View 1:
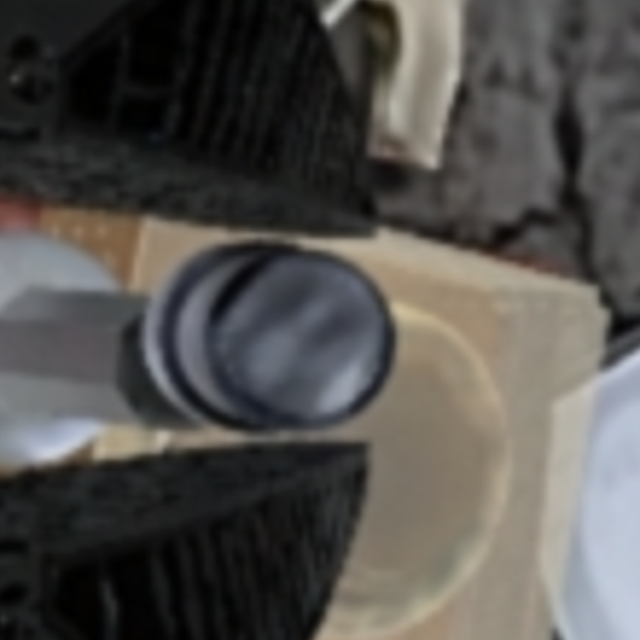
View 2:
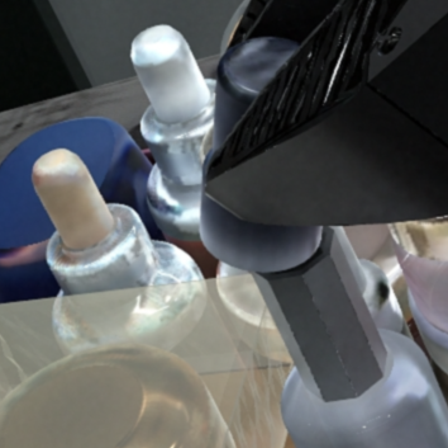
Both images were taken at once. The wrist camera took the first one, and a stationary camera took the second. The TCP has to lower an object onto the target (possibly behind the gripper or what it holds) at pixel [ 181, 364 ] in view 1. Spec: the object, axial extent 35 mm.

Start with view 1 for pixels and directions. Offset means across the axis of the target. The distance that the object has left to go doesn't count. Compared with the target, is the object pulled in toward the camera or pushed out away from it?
Pushed out

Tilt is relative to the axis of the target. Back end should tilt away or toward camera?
away
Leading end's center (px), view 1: [244, 335]
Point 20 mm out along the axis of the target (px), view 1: [283, 374]
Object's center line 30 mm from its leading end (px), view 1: [295, 340]
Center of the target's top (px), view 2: [291, 248]
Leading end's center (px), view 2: [260, 231]
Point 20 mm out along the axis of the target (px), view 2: [252, 162]
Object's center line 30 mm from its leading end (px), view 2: [271, 91]
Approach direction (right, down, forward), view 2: [0.31, 0.74, 0.59]
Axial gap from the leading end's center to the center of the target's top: 8.2 mm
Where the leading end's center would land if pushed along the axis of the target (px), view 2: [276, 266]
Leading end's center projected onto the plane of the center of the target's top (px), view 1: [203, 332]

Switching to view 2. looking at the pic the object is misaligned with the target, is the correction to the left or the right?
to the right
